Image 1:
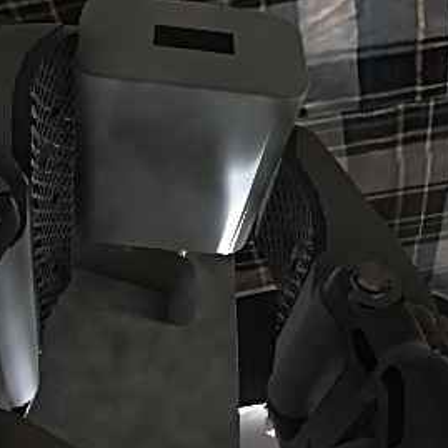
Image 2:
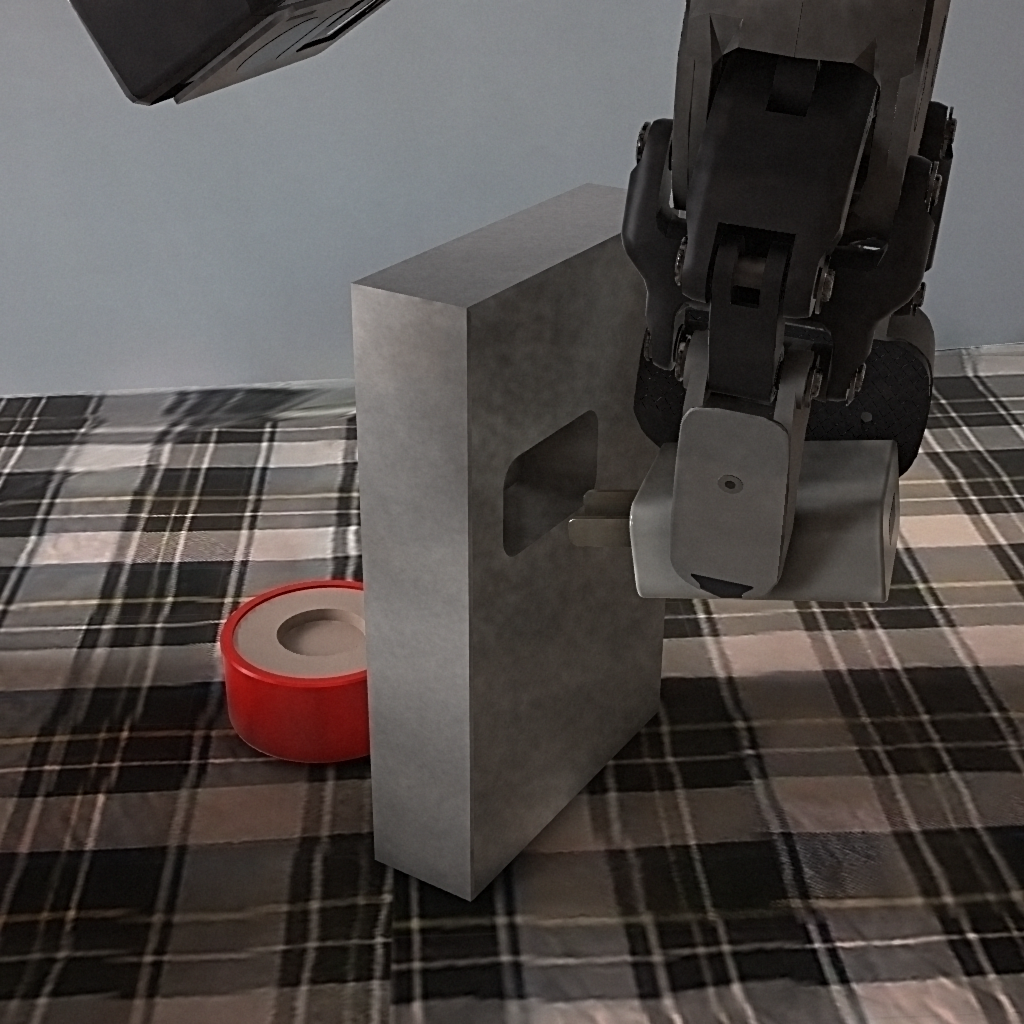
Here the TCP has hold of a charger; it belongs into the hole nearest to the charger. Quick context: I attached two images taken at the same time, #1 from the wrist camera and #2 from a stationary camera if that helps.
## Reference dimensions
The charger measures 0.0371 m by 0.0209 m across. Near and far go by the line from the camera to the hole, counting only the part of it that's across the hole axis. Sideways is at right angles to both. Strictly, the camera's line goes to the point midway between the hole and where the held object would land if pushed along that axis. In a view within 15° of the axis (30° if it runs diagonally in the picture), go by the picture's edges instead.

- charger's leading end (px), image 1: (155, 245)
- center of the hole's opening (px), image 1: (123, 273)
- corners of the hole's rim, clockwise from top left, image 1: (55, 216), (196, 258), (195, 330), (39, 289)
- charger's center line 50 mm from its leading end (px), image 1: (182, 99)
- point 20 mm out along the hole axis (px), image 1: (153, 224)
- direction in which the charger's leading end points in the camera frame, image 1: [-0.12, 0.62, 0.77]
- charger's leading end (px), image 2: (577, 517)
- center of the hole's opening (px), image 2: (552, 481)
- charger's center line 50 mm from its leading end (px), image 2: (820, 518)
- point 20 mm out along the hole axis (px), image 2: (635, 504)
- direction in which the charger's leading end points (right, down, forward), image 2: [-0.95, 0.00, 0.32]
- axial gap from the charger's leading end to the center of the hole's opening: 8.8 mm
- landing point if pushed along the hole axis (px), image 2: (540, 507)
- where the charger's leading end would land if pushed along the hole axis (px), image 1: (142, 265)
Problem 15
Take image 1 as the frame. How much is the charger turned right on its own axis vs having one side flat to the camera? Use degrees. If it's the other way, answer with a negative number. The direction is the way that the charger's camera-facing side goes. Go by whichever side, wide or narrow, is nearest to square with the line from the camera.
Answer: +6.0
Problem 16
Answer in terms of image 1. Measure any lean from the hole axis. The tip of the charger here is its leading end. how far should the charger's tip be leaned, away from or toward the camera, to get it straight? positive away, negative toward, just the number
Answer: -13.6°
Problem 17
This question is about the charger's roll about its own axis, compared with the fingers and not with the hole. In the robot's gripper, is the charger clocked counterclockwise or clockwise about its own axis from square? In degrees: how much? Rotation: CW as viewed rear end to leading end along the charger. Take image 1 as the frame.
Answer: counterclockwise, 1.2°
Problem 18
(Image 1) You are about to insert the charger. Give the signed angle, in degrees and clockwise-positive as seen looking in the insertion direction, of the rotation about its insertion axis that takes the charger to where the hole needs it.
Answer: +2.0°
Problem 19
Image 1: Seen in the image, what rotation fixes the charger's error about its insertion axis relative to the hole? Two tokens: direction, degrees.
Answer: clockwise 2.0
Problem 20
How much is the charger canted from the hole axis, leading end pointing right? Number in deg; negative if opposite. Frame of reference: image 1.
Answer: +11.2
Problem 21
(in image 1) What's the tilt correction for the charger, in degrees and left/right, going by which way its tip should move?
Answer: 11.2° left
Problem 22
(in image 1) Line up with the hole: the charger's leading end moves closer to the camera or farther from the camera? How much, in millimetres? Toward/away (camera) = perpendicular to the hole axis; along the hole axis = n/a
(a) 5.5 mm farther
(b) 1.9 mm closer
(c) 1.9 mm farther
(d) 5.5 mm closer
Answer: d
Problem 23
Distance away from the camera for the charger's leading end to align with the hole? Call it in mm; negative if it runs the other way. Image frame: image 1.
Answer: -5.5
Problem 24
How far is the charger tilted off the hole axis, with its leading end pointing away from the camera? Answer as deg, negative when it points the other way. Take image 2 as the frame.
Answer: -9.4
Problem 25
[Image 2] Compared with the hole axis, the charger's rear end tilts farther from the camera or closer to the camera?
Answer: farther
